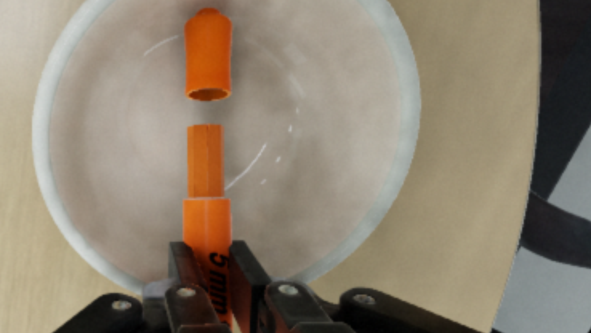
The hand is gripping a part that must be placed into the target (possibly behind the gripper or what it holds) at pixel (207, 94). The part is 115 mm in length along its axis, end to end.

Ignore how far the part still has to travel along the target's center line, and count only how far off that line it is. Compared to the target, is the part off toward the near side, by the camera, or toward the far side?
Toward the near side, 4.9 mm.
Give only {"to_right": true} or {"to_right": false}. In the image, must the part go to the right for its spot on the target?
{"to_right": true}
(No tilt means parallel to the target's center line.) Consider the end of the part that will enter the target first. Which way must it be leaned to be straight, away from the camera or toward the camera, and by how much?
Away from the camera, 5°
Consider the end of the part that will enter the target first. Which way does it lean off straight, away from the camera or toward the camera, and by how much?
Toward the camera, 5°
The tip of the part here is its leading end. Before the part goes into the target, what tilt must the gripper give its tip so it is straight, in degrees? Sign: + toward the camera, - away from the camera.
-5°
